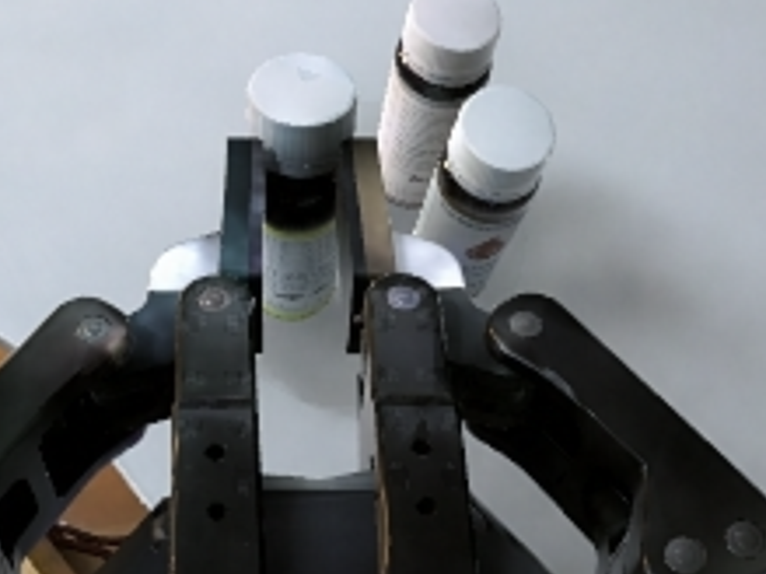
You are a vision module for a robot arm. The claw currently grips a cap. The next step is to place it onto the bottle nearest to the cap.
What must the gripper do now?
Swing the cap's upper end 15 deg towards the camera, pivoting on its leading end. Then push it straight on.

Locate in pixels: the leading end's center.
(300, 138)

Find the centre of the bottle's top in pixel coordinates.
(298, 160)

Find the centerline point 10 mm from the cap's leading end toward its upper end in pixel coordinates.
(302, 102)

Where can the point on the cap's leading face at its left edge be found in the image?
(247, 136)

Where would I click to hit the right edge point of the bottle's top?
(336, 162)

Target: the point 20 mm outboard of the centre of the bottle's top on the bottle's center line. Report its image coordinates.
(300, 109)

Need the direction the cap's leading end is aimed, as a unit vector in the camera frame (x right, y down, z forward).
[-0.03, 0.69, 0.73]

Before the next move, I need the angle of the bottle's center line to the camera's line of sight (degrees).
29

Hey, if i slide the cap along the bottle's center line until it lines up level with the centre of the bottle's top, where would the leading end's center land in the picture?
(299, 158)
